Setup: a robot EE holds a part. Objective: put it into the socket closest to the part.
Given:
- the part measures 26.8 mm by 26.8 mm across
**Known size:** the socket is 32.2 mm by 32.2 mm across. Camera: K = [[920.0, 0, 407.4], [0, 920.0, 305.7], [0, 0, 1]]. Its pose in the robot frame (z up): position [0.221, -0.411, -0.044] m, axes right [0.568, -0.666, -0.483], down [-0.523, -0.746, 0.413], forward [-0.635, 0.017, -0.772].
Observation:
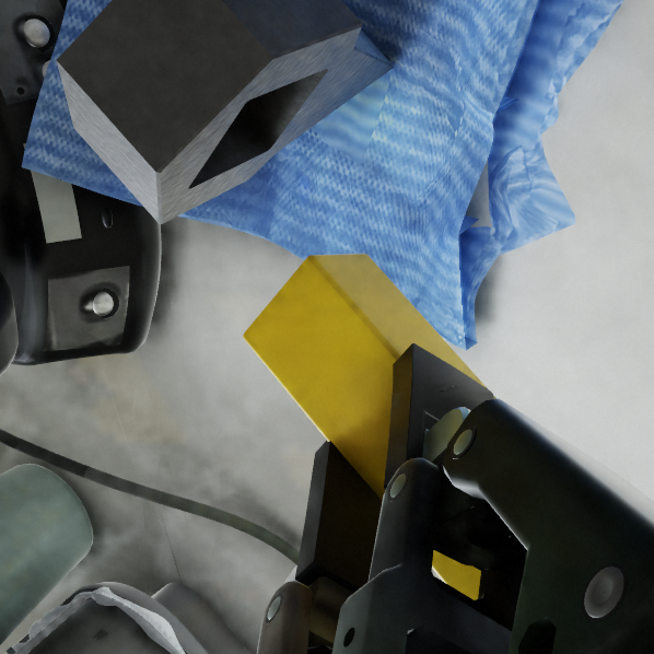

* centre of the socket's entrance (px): [259, 128]
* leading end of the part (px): [305, 292]
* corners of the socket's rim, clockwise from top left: [246, 101], [330, 66], [269, 150], [186, 190]
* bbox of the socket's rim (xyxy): [186, 66, 330, 190]
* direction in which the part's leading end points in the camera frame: [-0.64, -0.72, 0.26]
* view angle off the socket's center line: 75 deg
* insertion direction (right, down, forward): [-0.67, -0.75, 0.02]
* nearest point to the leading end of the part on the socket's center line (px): [361, 242]
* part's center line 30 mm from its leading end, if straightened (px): [389, 387]
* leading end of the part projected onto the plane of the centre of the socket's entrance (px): [201, 176]
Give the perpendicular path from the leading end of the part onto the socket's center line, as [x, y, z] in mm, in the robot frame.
[12.6, 0.0, -12.7]
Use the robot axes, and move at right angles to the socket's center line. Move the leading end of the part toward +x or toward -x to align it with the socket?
+x
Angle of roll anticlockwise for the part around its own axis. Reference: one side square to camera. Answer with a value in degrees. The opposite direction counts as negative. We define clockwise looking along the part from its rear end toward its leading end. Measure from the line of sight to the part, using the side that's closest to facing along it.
26
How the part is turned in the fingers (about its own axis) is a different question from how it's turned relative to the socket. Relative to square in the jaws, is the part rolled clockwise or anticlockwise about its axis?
clockwise
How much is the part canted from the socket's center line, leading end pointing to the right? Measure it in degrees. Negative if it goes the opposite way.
0
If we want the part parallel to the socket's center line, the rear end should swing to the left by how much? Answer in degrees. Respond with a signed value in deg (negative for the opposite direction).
0
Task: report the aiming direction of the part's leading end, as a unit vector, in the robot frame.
[-0.15, 0.97, -0.18]
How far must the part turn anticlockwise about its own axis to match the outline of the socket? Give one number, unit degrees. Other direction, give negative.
19
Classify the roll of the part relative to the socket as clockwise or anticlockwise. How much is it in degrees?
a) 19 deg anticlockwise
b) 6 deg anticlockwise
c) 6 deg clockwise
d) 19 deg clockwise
d
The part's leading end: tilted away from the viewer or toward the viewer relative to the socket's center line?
away
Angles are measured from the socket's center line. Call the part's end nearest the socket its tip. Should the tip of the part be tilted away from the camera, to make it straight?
No
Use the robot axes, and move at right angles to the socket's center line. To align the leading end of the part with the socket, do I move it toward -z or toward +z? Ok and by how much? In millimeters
-z, 12.7 mm
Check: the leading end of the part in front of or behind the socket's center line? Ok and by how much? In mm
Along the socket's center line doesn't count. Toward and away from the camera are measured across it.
in front, 1.2 mm
